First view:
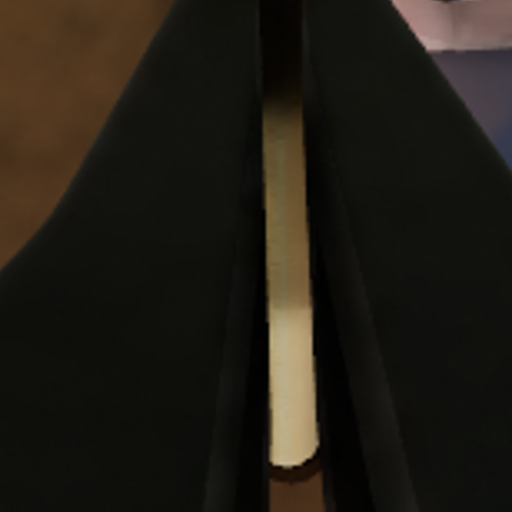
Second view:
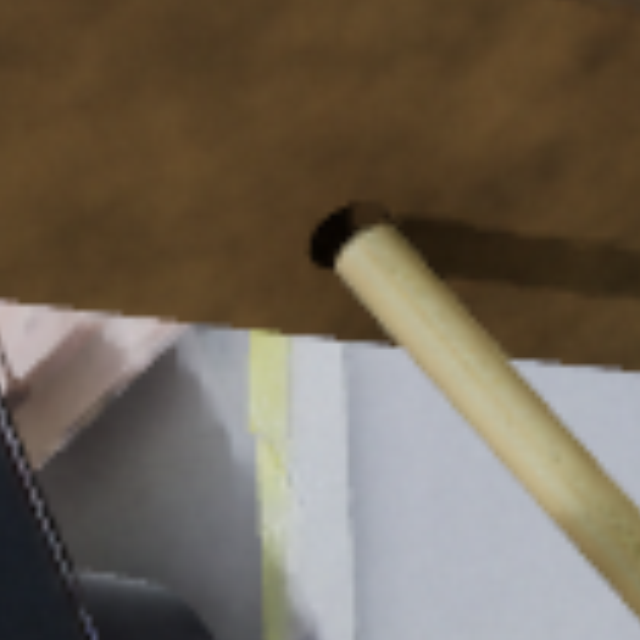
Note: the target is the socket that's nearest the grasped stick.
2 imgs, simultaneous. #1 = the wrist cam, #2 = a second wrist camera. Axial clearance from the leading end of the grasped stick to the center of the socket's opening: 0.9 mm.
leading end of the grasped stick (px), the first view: (286, 434)
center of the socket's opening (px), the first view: (290, 435)
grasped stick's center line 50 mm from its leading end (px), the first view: (278, 91)
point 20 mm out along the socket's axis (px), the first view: (287, 444)
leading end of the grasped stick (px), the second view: (359, 242)
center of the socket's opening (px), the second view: (351, 235)
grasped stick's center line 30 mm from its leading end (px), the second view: (623, 545)
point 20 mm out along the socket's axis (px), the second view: (465, 430)
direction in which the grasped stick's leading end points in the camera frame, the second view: [-0.66, -0.73, 0.18]
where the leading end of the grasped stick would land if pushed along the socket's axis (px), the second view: (354, 234)
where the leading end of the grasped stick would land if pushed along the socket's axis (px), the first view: (287, 434)
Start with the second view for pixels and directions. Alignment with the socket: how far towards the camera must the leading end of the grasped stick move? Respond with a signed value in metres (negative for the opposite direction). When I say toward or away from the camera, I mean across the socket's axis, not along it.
0.0000
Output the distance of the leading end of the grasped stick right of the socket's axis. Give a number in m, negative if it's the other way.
+0.0003
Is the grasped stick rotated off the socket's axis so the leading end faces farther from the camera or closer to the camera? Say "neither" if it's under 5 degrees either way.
closer
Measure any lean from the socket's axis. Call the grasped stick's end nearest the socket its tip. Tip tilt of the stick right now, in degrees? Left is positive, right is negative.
+10°
